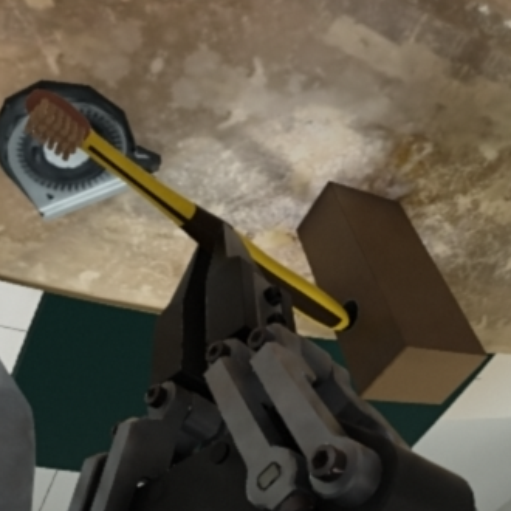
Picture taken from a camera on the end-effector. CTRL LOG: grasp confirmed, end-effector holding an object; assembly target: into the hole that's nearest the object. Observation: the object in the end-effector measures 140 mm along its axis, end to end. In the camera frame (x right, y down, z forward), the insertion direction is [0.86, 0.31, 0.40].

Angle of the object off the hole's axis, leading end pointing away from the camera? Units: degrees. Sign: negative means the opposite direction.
10
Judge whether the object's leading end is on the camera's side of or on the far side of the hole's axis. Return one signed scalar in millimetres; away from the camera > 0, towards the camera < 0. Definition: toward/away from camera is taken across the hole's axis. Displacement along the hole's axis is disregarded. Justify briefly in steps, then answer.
Leading end at [344, 324], hole at [348, 315]
Gap along the axis ≈ 3.4 mm
Pushed straight in, it lands at [351, 325]
Its miss has a component of 5.2 px towards the camera
Scale that way ≈ 1.55 px/mm
Offset = 5.2 / 1.55 = 3.4 mm
Answer: -3.4
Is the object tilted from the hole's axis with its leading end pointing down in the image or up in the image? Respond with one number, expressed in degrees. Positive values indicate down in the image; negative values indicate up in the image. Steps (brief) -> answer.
Leading end at [344, 324]
50 mm back along its center line: [252, 262]
If it were straight, that would be at [224, 302]
The difference has a component of 44.7 px up in the image
At about 2.98 px/mm, that's 44.7 / 2.98 = 15.0 mm
Its rear end leans asin(15.0 / 50) = 17° that way, so its leading end points down in the image
Answer: 17
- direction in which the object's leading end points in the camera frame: [0.67, 0.60, 0.44]
